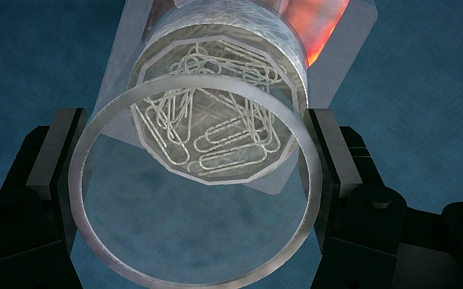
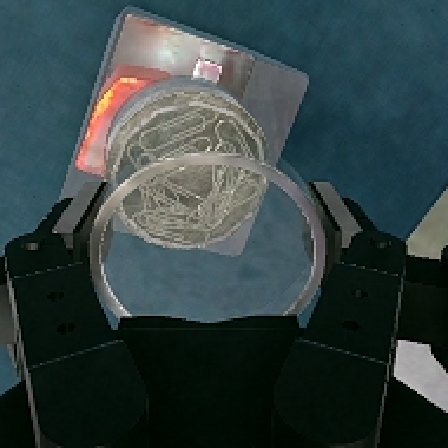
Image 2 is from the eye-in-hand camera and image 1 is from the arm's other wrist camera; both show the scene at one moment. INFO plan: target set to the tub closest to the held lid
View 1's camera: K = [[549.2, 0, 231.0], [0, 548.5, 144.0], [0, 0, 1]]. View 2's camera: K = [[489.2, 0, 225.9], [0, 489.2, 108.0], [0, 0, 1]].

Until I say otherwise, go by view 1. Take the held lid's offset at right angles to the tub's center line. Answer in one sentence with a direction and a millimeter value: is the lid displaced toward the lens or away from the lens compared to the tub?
It is displaced 3 mm toward the lens.
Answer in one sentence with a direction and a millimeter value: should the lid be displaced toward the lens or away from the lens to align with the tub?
It should be displaced 3 mm away from the lens.
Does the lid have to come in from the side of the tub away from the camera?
No
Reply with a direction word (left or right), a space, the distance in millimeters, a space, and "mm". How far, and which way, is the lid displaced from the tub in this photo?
left 1 mm
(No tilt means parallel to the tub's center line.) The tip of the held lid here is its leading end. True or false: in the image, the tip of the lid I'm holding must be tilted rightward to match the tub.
True
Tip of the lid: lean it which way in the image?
Right
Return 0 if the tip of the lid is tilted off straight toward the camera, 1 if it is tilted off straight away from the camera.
1
